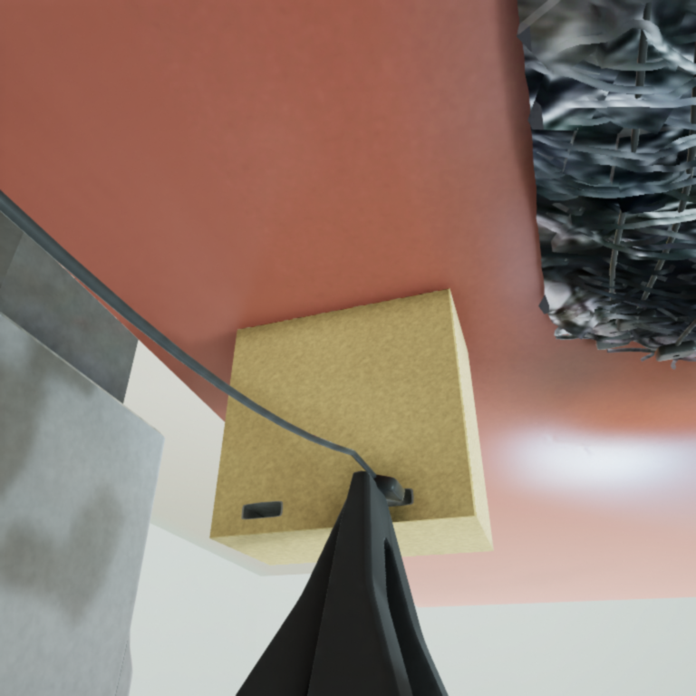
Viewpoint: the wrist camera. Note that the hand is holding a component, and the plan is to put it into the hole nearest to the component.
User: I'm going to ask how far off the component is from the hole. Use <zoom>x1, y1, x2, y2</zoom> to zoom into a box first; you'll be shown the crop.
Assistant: <zoom>340, 420, 440, 520</zoom>
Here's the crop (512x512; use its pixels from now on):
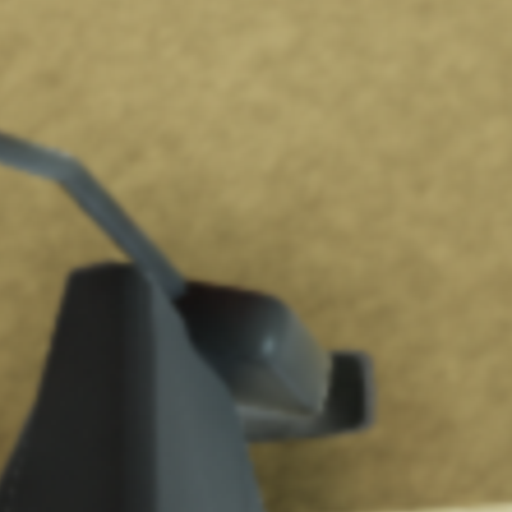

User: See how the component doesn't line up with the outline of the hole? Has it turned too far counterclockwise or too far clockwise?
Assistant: clockwise

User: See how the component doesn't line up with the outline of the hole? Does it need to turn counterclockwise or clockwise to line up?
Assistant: counterclockwise

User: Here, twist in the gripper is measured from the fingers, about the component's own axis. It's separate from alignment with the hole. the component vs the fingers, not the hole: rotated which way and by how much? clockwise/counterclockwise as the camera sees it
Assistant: clockwise, 17.0°

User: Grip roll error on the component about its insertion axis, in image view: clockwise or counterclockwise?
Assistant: clockwise

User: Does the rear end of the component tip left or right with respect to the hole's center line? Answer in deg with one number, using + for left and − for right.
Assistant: 0.7
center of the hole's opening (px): (254, 399)
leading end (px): (231, 374)
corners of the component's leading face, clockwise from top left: (139, 324), (341, 359), (327, 426), (123, 388)
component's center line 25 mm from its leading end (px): (72, 207)
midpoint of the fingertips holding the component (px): (156, 336)
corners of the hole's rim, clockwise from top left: (145, 370), (363, 348), (367, 429), (146, 449)
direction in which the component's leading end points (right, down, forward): [0.33, 0.50, 0.80]
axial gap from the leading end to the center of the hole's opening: 4.0 mm
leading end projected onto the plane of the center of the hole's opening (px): (252, 397)
